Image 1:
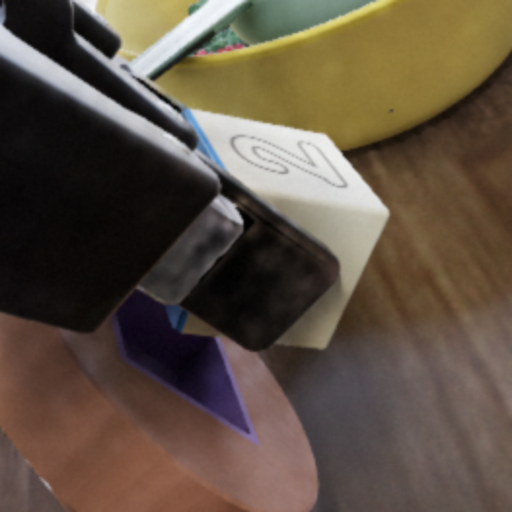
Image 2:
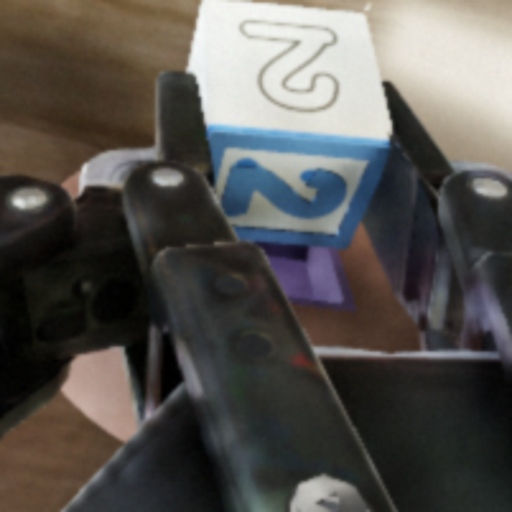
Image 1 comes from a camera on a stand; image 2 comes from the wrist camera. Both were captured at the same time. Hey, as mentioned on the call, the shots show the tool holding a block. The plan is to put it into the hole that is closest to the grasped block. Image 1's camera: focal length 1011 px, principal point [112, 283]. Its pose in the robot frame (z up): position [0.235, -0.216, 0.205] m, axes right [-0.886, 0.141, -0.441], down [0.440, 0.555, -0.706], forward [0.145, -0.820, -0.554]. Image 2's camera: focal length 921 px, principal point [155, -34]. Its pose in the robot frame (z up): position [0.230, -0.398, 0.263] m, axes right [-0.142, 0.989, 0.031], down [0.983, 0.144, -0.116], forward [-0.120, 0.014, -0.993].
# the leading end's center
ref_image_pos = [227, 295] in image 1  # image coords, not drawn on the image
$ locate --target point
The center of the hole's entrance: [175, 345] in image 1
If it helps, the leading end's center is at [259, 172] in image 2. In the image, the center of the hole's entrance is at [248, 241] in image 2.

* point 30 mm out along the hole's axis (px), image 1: [285, 241]
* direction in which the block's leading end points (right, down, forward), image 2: [-0.12, 0.76, 0.64]
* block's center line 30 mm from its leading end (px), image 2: [293, 64]

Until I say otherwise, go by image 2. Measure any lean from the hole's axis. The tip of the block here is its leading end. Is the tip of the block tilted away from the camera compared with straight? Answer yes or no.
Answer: yes
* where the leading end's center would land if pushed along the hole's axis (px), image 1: [175, 345]

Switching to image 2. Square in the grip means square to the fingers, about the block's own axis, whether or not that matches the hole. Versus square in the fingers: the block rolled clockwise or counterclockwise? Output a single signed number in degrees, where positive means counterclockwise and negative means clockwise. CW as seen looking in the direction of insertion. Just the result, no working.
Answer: -1
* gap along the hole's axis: 14.6 mm
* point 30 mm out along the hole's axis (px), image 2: [275, 98]
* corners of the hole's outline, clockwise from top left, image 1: [102, 259], [214, 336], [252, 437], [127, 357]

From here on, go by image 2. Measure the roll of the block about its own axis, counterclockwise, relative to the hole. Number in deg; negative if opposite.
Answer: 4

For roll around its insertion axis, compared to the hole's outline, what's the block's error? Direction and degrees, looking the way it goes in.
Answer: Counterclockwise 4°
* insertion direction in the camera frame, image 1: [-0.66, 0.67, 0.34]

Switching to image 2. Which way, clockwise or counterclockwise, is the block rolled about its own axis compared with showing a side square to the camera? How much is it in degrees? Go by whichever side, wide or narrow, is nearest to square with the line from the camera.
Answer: counterclockwise, 18°

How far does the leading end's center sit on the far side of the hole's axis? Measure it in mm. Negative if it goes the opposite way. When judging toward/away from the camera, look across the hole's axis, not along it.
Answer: 0.1
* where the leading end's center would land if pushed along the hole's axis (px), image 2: [246, 240]
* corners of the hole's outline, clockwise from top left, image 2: [167, 188], [316, 209], [344, 304], [166, 279]

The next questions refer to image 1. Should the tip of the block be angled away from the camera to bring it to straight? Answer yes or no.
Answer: no
